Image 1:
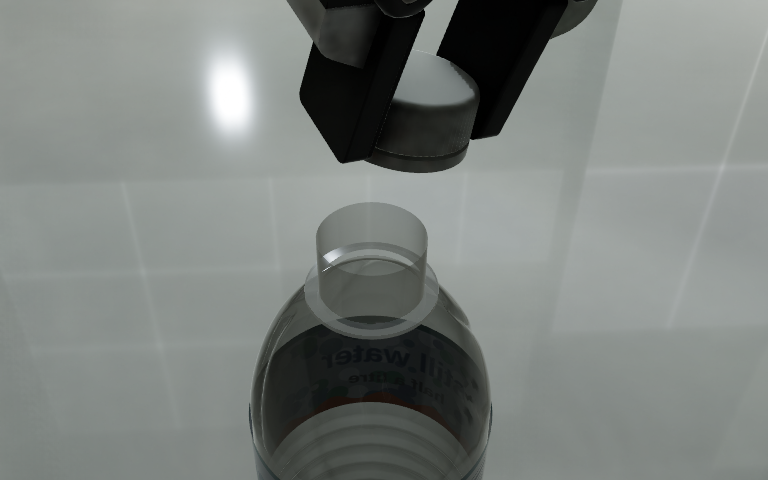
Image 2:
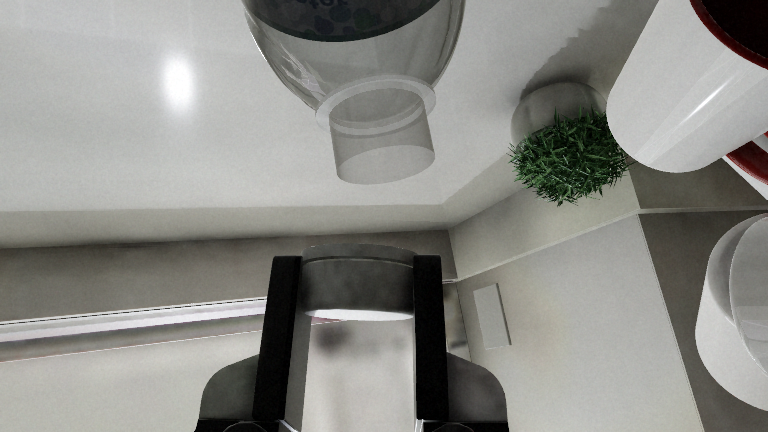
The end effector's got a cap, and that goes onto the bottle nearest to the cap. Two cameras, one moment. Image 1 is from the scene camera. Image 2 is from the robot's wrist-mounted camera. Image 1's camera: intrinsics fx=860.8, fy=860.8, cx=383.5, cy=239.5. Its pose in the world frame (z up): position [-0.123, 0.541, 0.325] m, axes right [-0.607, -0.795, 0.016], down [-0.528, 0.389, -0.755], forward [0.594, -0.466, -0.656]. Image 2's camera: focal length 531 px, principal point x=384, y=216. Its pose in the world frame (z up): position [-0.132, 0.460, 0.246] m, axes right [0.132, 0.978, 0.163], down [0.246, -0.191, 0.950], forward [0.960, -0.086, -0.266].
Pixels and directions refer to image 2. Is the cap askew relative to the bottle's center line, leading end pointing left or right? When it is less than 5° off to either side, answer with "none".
Right
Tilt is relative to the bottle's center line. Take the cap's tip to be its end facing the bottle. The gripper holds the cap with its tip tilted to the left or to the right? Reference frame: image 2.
The tip is tilted to the right.
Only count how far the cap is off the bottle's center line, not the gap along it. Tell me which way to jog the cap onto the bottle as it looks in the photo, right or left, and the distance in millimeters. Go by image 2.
Right, 10 millimeters
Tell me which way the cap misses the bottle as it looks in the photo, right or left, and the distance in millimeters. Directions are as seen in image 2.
Left, 10 millimeters
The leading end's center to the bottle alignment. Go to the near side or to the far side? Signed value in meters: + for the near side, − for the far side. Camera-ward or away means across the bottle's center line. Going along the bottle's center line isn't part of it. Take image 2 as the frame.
0.005
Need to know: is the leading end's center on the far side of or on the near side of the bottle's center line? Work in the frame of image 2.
Far side
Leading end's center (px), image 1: x=399, y=136
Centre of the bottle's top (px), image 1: x=371, y=284
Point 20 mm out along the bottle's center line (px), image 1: x=372, y=219
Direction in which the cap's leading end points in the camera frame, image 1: [-0.18, 0.80, 0.57]
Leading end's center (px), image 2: x=361, y=256
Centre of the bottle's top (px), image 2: x=376, y=113
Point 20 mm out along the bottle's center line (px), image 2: x=389, y=184
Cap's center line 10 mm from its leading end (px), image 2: x=359, y=295
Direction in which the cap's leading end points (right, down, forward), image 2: [0.03, -0.96, 0.27]
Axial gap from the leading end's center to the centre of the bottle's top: 0.036 m
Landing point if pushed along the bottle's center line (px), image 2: x=341, y=128
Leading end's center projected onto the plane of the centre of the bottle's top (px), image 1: x=395, y=257
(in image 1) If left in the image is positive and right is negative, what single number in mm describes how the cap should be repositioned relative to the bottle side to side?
+6 mm
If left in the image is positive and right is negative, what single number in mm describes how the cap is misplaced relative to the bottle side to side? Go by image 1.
-6 mm
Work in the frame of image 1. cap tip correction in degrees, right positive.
10
